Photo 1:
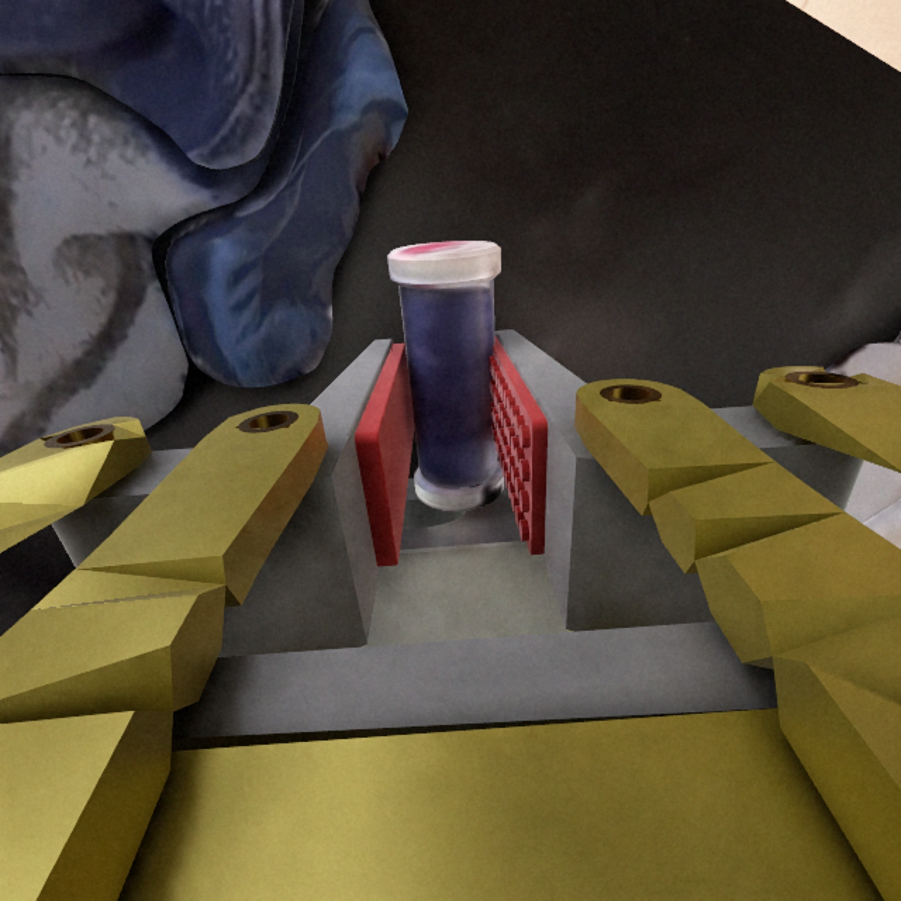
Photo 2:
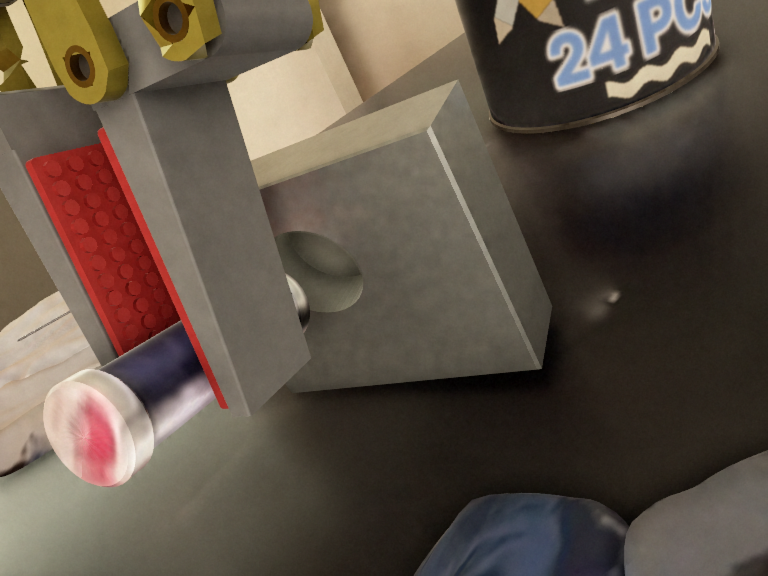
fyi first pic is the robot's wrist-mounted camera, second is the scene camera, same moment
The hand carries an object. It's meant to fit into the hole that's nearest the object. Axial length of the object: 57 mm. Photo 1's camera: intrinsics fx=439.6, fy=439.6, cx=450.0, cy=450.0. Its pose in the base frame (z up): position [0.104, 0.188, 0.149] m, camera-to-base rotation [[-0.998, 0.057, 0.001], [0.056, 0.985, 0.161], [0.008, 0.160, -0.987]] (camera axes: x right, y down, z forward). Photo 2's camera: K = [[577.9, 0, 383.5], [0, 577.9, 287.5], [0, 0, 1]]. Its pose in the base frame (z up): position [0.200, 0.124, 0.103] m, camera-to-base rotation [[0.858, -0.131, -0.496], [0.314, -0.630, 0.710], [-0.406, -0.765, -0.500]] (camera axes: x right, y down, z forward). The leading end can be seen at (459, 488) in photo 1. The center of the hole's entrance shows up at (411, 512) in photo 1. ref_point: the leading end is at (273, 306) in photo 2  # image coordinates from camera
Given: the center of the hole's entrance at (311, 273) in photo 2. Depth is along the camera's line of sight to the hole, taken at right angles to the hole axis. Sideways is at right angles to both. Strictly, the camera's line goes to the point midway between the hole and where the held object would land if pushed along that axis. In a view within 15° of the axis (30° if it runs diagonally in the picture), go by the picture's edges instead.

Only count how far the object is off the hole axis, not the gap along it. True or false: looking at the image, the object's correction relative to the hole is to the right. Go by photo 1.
False
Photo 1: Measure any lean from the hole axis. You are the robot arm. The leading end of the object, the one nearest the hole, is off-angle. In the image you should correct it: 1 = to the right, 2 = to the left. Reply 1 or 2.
2
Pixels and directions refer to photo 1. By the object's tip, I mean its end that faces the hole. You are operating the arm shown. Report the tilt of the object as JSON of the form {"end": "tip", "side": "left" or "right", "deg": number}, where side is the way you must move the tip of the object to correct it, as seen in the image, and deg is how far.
{"end": "tip", "side": "left", "deg": 2}
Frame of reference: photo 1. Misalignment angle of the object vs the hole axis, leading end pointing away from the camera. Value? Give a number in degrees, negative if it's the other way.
23
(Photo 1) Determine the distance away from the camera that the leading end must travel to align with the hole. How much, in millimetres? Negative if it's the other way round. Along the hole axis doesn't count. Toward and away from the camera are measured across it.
-4.3
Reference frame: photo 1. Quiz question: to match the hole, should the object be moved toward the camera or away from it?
Toward it
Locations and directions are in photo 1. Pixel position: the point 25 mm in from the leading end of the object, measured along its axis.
(454, 401)
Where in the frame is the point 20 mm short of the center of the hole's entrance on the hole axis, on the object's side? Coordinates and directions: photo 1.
(405, 434)
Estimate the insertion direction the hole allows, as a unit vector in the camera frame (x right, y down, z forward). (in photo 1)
[0.06, 0.99, 0.16]
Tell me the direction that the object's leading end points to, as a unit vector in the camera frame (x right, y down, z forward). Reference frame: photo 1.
[0.06, 0.85, 0.53]
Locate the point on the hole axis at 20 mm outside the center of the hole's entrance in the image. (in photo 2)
(274, 329)
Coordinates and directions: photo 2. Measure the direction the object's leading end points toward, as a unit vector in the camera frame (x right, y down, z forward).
[0.44, -0.29, 0.85]
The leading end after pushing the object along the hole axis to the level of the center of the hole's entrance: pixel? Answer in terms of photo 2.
(281, 295)
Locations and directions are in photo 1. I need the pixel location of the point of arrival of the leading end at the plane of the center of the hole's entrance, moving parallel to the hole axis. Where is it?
(460, 504)
